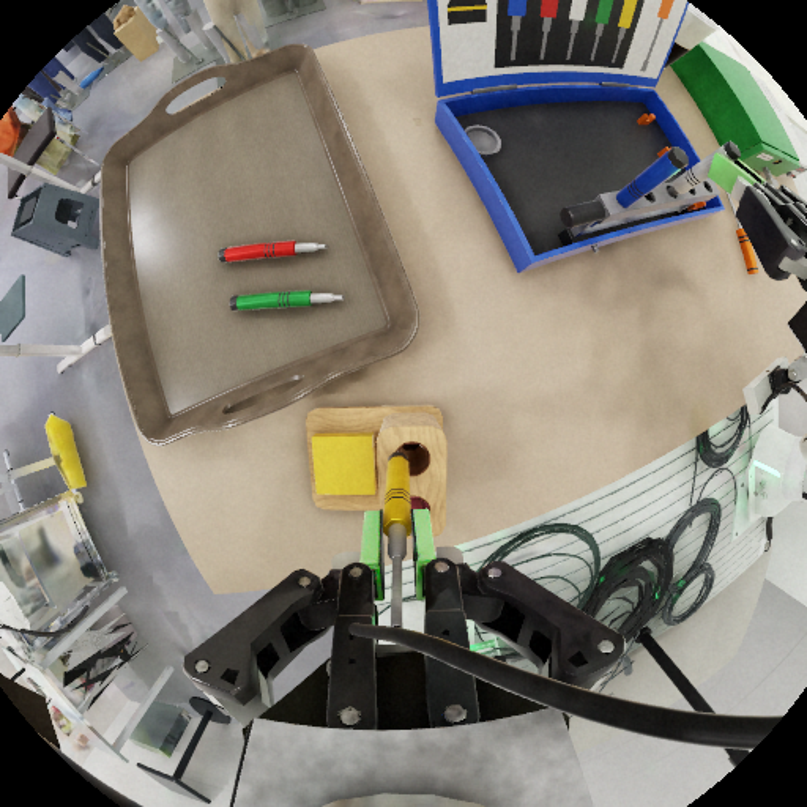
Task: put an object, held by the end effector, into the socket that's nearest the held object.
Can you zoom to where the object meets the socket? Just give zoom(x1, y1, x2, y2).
zoom(340, 380, 500, 540)
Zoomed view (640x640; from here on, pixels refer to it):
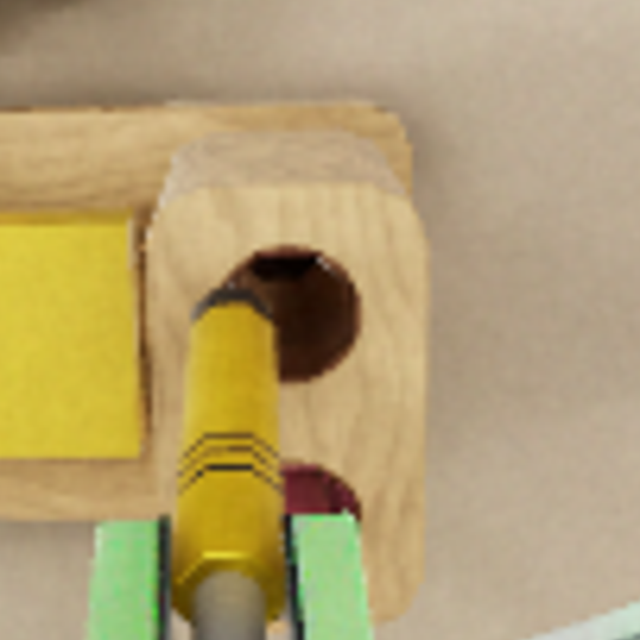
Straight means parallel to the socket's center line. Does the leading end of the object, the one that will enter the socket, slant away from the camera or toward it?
toward
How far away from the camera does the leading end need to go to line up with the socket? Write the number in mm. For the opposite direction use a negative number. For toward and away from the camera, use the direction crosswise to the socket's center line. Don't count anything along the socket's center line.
0
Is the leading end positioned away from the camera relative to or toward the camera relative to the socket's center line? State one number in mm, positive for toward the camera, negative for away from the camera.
0
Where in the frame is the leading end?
(232, 320)
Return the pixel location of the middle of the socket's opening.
(288, 316)
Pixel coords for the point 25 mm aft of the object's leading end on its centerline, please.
(231, 393)
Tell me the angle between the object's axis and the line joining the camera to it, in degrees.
25.4
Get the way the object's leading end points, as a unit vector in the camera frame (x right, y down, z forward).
[-0.01, -0.27, 0.96]
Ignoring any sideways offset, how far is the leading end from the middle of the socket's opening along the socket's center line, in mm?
Hard to tell at this size: probably 0 to 14 mm. A closer look would help.
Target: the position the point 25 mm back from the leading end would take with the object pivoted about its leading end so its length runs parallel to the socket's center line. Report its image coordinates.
(230, 369)
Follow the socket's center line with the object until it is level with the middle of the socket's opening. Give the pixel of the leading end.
(232, 315)
